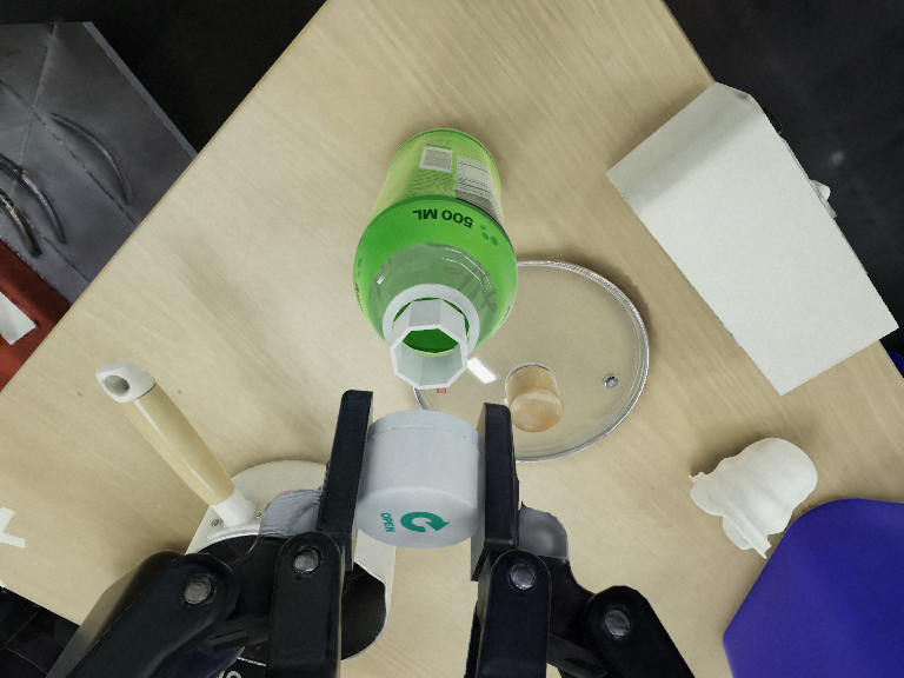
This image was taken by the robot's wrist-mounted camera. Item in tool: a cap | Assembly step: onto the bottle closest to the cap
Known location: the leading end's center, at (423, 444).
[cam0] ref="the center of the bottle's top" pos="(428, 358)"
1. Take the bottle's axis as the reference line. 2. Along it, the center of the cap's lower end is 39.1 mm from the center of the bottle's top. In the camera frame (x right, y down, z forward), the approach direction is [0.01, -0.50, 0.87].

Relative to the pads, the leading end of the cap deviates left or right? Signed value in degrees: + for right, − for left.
0
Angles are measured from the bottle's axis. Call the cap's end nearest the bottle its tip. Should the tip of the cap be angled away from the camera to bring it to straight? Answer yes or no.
yes
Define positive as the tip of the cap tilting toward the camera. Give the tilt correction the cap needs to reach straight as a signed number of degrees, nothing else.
-17
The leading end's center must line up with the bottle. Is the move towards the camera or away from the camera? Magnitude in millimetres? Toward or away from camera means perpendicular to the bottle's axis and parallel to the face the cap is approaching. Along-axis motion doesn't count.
Towards, 1 mm
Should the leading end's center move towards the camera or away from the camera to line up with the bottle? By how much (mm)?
Towards, 1 mm
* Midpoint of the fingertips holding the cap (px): (425, 416)
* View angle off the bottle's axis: 32°
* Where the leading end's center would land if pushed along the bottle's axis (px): (430, 360)
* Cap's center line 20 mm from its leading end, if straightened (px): (418, 504)
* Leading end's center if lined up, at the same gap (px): (421, 441)
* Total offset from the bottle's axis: 1 mm
